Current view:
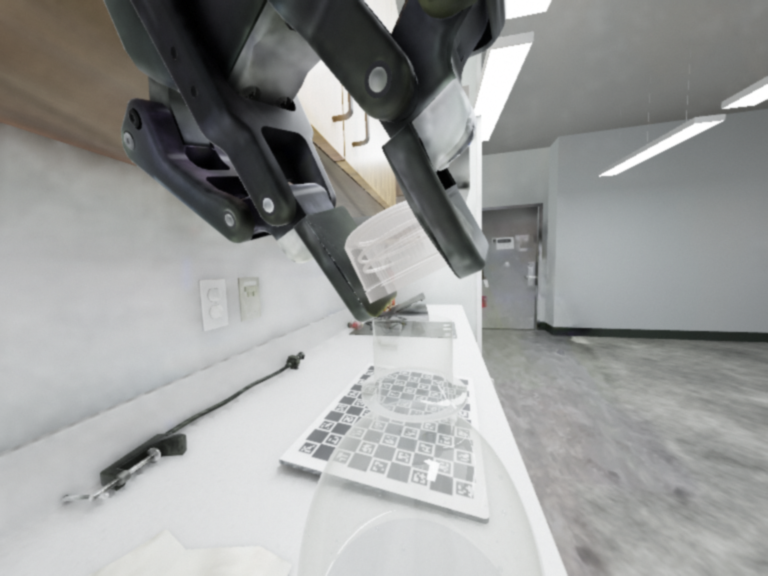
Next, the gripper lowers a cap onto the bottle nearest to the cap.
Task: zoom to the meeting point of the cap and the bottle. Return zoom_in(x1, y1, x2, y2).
zoom_in(300, 240, 550, 490)
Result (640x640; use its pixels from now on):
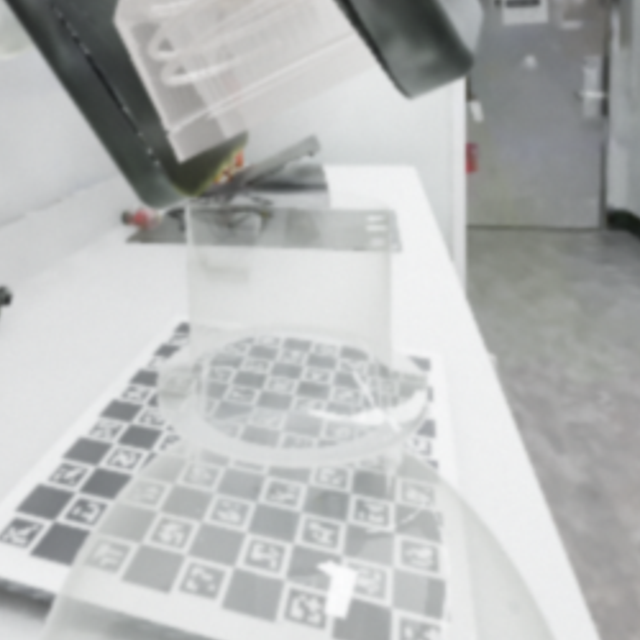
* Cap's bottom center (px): (297,104)
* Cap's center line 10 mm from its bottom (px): (260,29)
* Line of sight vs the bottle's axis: 65°
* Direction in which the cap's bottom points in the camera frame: [0.44, 0.90, -0.03]
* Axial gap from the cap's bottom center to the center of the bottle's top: 30 mm
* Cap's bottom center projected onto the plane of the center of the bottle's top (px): (301,353)

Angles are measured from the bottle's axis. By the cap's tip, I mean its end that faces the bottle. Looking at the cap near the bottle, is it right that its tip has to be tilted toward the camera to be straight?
No

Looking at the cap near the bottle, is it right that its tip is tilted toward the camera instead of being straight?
Yes

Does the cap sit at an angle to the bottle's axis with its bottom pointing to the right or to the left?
Right

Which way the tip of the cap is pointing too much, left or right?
It points too much to the right.

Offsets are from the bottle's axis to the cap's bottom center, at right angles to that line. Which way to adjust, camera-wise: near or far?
Near.

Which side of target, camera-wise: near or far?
Far.

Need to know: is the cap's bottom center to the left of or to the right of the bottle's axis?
Right

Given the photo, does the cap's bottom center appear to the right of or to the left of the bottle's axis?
Right
